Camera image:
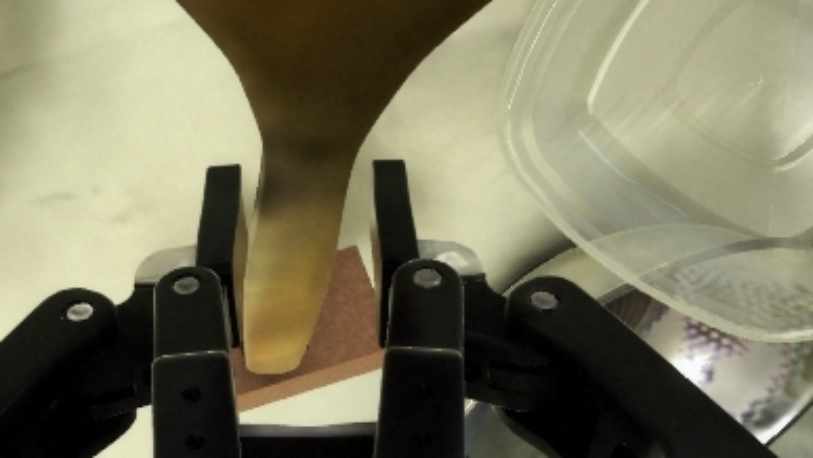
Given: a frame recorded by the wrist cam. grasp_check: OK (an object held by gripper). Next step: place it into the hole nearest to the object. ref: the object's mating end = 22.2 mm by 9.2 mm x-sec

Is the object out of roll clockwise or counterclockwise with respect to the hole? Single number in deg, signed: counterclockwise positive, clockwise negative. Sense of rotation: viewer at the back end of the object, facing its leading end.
-14.8
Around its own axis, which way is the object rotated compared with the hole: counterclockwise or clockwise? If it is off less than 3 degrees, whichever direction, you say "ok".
Clockwise
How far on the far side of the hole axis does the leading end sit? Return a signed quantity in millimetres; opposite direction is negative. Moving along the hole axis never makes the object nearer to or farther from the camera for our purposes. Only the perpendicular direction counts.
-7.1
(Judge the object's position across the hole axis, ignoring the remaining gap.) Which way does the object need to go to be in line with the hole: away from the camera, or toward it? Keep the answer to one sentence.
It needs to go away from the camera.
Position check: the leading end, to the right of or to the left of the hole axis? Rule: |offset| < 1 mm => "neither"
neither
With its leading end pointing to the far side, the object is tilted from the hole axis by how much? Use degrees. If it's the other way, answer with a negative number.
+1.0
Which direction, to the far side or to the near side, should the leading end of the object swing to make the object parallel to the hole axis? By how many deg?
Near side, 1.0 degrees
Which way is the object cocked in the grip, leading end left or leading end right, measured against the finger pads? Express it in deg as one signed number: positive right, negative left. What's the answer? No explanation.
-6.1
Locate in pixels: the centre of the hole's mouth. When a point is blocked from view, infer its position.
(274, 346)
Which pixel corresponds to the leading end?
(271, 362)
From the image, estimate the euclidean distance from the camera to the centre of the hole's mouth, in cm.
34.8 cm
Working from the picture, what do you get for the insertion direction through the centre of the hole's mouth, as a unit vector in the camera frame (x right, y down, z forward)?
[-0.02, 0.36, 0.93]
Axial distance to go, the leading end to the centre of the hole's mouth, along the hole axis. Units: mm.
Can't tell exactly from this far: about 0 to 31 mm. A closer look would help.
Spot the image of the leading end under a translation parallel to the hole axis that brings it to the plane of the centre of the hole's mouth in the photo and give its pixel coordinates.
(271, 364)
